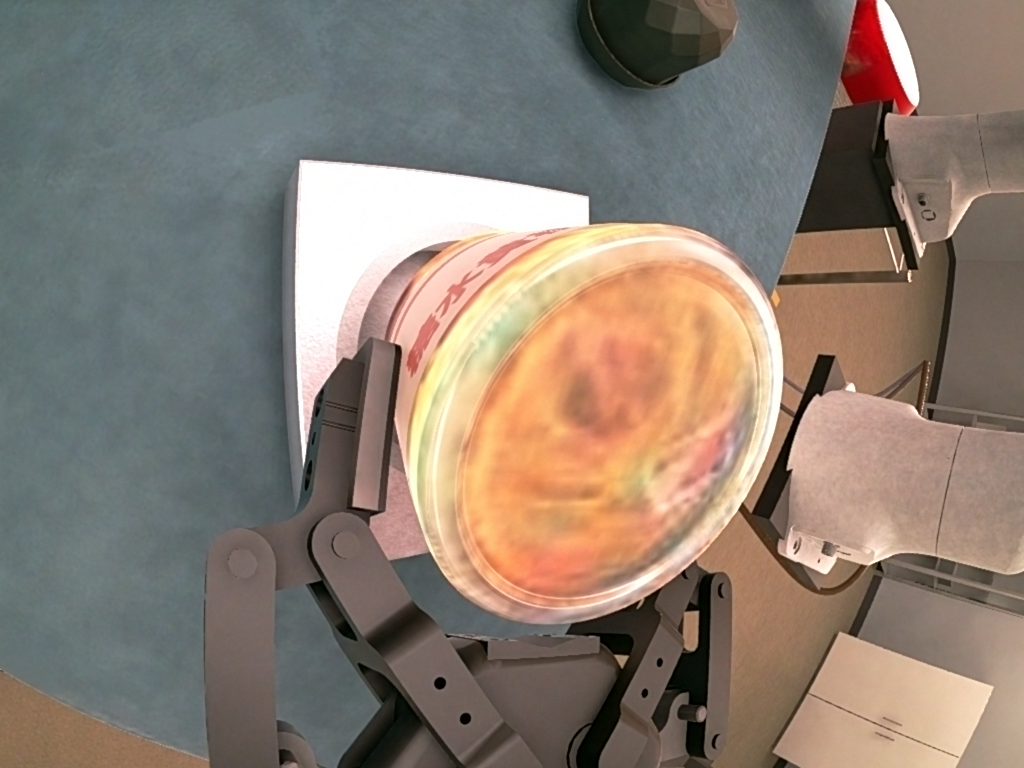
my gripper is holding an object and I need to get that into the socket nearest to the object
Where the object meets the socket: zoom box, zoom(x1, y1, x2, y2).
zoom(110, 60, 710, 660)
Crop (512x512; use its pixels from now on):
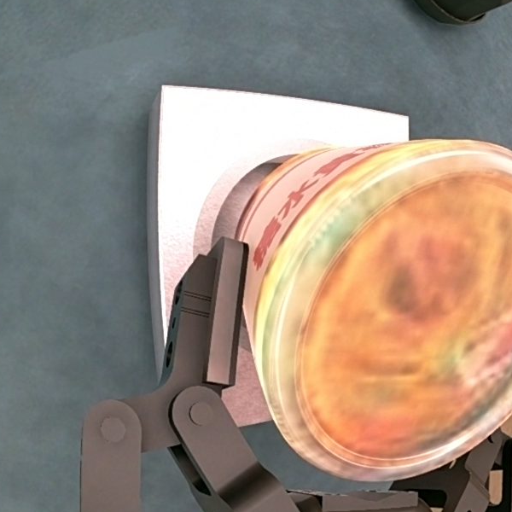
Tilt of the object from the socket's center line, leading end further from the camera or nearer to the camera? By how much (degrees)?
5° further
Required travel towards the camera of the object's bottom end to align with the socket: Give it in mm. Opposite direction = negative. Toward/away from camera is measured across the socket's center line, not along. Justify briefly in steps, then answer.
Leading end at [335, 250], socket at [305, 251]
Gap along the axis ≈ 36.8 mm
Pushed straight in, it lands at [290, 246]
Its miss has a component of 15.3 px nearer to the camera
Scale that way ≈ 2.08 px/mm
Offset = 15.3 / 2.08 = 7.4 mm
=> -7.4
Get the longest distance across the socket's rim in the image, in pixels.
193
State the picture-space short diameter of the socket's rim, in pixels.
171
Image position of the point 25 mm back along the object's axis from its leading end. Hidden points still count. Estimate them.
[368, 274]
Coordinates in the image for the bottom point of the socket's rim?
[296, 346]
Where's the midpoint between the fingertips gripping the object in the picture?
[356, 278]
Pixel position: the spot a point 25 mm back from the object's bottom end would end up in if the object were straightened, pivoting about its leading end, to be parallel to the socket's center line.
[378, 255]
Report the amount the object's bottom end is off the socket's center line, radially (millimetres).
7.5
